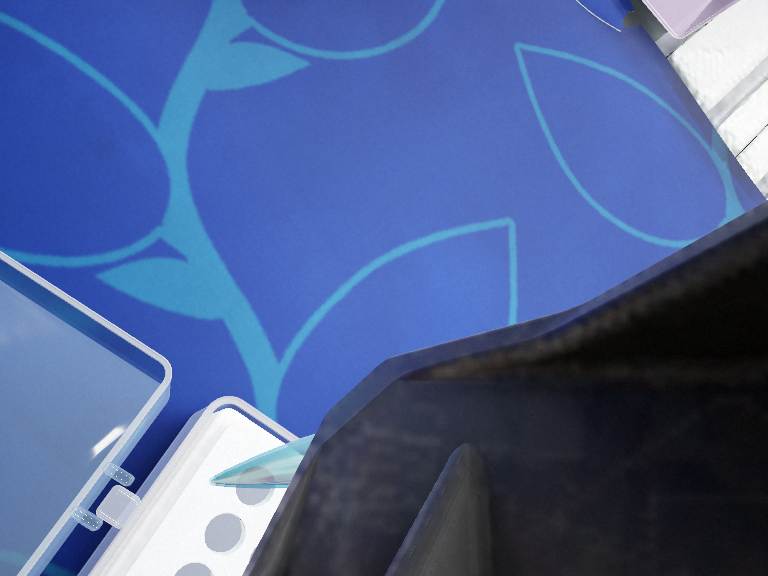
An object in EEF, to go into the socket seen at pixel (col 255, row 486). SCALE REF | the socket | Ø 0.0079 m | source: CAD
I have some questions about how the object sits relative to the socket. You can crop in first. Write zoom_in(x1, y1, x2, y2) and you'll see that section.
zoom_in(90, 326, 340, 576)
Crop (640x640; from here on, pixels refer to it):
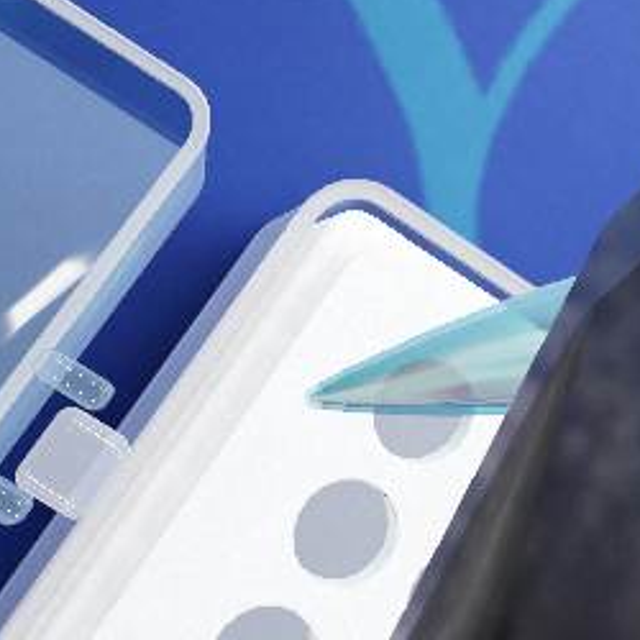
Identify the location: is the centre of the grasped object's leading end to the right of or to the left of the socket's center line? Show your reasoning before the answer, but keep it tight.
Leading end at (313, 397), socket at (423, 411)
Gap along the axis ≈ 6.6 mm
Pushed straight in, it lands at (303, 391)
Its miss has a component of 121.4 px to the left
Scale that way ≈ 12.94 px/mm
Offset = 121.4 / 12.94 = 9.4 mm
Final answer: left
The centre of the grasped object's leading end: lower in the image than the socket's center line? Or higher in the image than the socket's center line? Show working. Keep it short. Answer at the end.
Leading end at (313, 397), socket at (423, 411)
Gap along the axis ≈ 6.6 mm
Pushed straight in, it lands at (303, 391)
Its miss has a component of 23.7 px toward the top of the picture
Scale that way ≈ 13.29 px/mm
Offset = 23.7 / 13.29 = 1.8 mm
Final answer: higher
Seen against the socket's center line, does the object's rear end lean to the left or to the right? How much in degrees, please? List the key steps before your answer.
Leading end at (313, 397)
30 mm back along its center line: (474, 364)
If it were straight, that would be at (379, 434)
The difference has a component of 94.8 px to the right
At about 17.08 px/mm, that's 94.8 / 17.08 = 5.6 mm
Its rear end leans asin(5.6 / 30) = 11° that way, so its leading end points to the left
Final answer: right, 11 deg
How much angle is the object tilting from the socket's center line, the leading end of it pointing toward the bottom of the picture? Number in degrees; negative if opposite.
7
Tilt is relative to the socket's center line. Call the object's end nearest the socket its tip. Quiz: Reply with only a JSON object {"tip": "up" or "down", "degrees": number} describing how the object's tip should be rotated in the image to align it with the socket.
{"tip": "up", "degrees": 7}
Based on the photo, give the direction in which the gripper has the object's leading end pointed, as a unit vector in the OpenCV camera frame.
[-0.53, 0.30, 0.79]
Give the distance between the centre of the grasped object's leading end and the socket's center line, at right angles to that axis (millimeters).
9.6 mm
